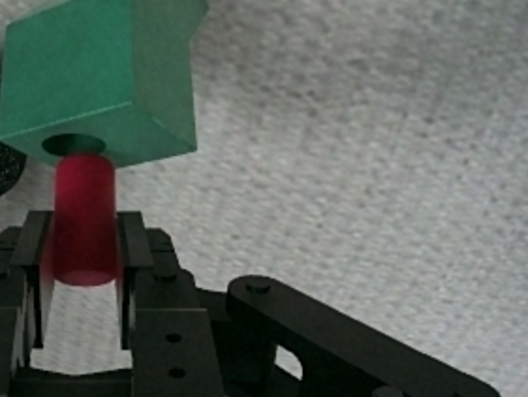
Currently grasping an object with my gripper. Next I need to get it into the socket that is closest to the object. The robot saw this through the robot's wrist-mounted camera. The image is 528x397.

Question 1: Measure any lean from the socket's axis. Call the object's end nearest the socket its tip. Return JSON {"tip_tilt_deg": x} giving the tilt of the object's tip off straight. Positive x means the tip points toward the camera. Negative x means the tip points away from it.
{"tip_tilt_deg": -10}
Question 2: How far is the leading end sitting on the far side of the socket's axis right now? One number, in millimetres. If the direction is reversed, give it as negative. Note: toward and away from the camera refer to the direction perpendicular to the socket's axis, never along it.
8.0
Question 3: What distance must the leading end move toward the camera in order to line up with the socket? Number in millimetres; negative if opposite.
8.0
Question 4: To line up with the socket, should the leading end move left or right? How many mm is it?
Left, 3.4 mm
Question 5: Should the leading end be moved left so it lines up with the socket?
Yes
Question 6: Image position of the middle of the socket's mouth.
x=73, y=146
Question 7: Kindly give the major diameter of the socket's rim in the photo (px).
65 px
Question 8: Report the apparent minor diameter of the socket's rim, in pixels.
24 px
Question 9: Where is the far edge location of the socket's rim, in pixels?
x=73, y=157
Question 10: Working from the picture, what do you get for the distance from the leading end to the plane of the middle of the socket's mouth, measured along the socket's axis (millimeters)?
3.0 mm
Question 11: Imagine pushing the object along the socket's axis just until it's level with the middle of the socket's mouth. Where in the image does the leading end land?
x=85, y=156
